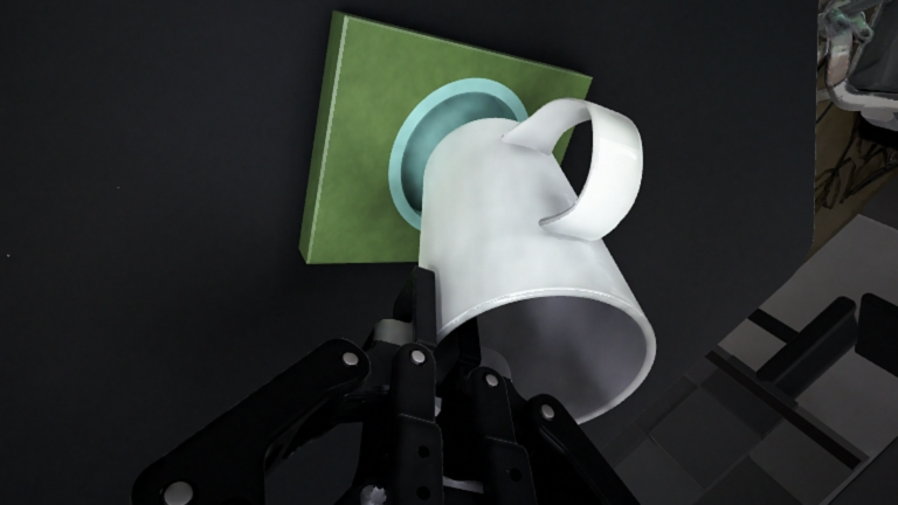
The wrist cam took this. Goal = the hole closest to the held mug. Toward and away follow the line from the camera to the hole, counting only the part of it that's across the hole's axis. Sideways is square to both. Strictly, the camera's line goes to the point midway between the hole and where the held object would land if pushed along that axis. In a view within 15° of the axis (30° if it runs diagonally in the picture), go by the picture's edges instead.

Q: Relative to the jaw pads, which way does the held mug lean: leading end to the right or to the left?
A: Left
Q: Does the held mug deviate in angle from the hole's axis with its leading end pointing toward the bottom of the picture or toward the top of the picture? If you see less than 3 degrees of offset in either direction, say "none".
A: Up
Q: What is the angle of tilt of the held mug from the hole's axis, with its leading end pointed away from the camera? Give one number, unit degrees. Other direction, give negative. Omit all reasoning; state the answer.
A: 13
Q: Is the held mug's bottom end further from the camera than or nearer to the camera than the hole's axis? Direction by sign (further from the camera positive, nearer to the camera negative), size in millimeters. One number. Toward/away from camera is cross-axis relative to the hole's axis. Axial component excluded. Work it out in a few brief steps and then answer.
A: Leading end at [487, 177], hole at [464, 163]
Gap along the axis ≈ 15.5 mm
Pushed straight in, it lands at [473, 166]
Its miss has a component of 9.5 px further from the camera
Scale that way ≈ 1.43 px/mm
Offset = 9.5 / 1.43 = 6.6 mm
So: 6.6
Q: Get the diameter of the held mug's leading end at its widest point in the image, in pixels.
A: 129 px
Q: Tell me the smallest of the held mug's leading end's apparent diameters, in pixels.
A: 108 px
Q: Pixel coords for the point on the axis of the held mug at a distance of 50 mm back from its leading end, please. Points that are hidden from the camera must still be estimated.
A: [501, 235]
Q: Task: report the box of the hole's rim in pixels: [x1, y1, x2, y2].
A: [400, 92, 521, 225]
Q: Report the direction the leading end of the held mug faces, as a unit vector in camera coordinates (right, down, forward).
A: [-0.07, -0.65, 0.76]
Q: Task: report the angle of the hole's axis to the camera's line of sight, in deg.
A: 37 degrees
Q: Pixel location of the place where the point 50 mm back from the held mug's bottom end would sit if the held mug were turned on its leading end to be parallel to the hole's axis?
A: [543, 218]
